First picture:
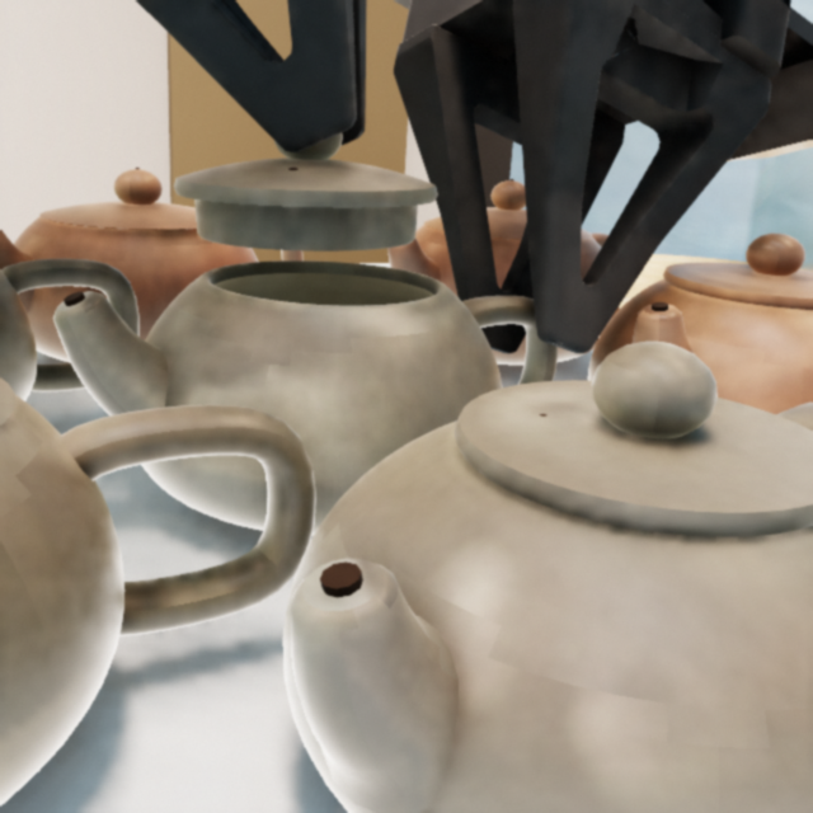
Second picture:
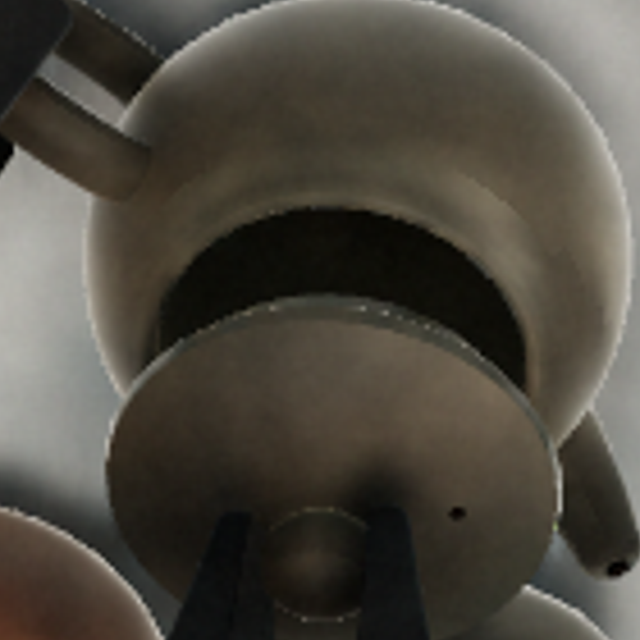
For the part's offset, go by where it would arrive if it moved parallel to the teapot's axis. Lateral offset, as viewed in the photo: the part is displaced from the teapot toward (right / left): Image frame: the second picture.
Right
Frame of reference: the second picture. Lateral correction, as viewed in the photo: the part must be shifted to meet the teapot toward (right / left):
Left
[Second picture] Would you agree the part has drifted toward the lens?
No
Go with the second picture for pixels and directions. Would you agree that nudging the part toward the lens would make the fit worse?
No
